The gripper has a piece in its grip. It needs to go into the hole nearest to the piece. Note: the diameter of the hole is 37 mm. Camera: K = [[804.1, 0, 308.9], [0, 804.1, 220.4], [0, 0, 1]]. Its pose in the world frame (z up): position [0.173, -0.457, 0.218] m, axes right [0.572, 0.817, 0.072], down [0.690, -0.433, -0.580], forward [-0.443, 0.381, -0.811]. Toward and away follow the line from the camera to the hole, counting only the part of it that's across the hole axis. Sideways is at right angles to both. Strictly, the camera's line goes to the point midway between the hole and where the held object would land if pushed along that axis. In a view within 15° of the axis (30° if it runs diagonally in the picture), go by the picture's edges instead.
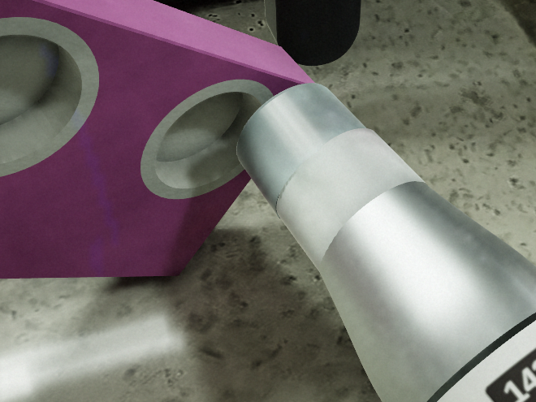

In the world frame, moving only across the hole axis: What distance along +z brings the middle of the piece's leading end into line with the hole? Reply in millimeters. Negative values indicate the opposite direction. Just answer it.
-4.0

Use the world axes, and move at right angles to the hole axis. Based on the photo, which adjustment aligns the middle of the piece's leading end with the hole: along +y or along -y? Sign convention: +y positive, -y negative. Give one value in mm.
-19.3

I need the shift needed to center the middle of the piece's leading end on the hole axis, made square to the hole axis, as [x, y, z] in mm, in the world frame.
[0.0, -19.3, -4.0]

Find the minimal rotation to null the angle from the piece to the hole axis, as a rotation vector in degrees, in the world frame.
[0, -3, -1]

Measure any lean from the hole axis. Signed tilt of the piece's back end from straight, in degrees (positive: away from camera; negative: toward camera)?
+3°

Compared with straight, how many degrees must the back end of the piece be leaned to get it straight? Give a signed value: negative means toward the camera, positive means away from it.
-3°

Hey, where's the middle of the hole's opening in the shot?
(211, 142)

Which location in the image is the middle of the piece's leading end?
(283, 124)

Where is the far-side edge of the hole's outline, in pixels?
(235, 167)

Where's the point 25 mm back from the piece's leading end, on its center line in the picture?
(334, 185)

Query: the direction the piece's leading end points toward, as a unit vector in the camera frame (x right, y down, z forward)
[-0.58, -0.72, 0.39]

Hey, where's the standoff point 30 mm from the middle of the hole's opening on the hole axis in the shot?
(268, 213)

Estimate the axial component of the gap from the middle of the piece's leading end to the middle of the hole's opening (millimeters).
8.0

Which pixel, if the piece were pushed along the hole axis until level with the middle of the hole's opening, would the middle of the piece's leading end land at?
(267, 107)

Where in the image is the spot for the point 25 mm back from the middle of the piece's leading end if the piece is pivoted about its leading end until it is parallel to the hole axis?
(333, 182)

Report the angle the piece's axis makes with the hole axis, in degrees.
3

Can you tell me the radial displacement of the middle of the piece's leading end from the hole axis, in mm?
19.7
